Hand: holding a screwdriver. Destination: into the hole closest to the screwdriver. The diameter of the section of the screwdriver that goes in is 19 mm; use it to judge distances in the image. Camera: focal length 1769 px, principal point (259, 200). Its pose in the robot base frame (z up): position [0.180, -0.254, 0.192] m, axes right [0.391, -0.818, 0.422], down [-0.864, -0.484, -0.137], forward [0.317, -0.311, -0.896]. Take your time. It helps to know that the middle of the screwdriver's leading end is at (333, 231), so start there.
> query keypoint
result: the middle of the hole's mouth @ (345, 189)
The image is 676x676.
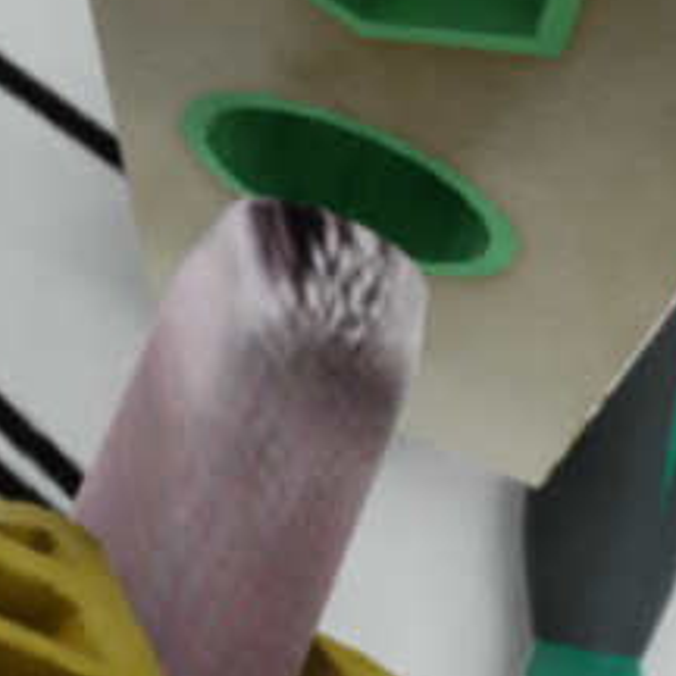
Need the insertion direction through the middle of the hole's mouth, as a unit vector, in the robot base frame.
[1.00, 0.00, 0.00]
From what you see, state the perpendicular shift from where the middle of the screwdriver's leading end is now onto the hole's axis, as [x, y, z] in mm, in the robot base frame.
[0.0, -1.5, -4.9]
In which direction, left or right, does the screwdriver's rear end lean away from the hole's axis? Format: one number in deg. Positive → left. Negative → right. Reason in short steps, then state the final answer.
Leading end at (333, 231)
30 mm back along its center line: (176, 611)
If it were straight, that would be at (169, 607)
The difference has a component of 7.8 px right
At about 14.42 px/mm, that's 7.8 / 14.42 = 0.5 mm
Its rear end leans asin(0.5 / 30) = 1° that way, so its leading end points left
So: -1
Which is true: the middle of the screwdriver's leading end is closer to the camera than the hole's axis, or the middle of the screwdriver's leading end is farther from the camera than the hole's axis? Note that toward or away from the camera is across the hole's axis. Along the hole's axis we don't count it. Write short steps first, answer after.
Leading end at (333, 231), hole at (345, 189)
Gap along the axis ≈ 5.2 mm
Pushed straight in, it lands at (359, 170)
Its miss has a component of 23.1 px closer to the camera
Scale that way ≈ 4.51 px/mm
Offset = 23.1 / 4.51 = 5.1 mm
So: Closer
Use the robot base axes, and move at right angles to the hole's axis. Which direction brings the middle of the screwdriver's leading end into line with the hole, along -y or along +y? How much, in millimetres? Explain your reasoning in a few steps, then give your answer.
Move right ≈ -0.5 mm, along [0.00, -0.93, 0.37]
Move farther from the camera ≈ 5.1 mm, along [0.00, -0.37, -0.93]
y: -0.5 × -0.93 + 5.1 × -0.37 = -1.4 mm
So: 1.4 mm -y
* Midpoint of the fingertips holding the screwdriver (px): (140, 634)
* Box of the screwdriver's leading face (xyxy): [237, 180, 431, 278]
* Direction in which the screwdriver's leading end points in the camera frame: [0.38, -0.88, 0.29]
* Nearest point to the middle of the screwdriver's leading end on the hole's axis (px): (319, 247)
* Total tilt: 2 deg
